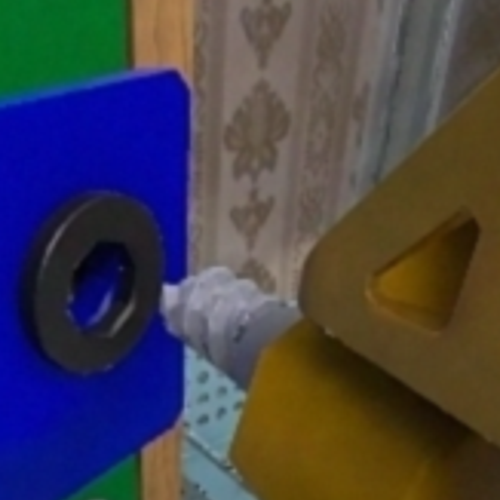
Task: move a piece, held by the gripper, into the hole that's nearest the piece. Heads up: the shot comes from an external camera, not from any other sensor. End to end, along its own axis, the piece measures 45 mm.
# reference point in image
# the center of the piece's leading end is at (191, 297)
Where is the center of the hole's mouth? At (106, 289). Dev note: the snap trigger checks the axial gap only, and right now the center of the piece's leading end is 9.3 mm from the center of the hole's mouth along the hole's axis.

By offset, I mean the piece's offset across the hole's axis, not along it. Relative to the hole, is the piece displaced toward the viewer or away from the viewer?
Away from the viewer

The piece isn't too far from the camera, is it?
Yes, it is.

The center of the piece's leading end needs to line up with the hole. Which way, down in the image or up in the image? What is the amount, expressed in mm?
2.3 mm down

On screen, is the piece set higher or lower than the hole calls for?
higher

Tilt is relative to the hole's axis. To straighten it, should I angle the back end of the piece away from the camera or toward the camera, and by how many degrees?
Away from the camera, 20 degrees

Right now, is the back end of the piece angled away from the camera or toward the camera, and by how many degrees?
Toward the camera, 20 degrees

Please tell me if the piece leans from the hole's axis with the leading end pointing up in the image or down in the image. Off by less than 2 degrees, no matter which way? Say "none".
Up

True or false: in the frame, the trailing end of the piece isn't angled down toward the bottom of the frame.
False

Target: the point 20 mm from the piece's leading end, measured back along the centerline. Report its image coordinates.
(291, 362)

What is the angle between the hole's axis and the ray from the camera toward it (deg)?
48

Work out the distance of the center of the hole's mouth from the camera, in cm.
8.3 cm

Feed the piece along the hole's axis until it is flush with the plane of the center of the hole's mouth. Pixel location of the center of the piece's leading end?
(137, 280)

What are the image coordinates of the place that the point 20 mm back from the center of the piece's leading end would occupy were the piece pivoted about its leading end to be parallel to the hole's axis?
(341, 344)

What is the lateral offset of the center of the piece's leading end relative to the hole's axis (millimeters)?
5.9
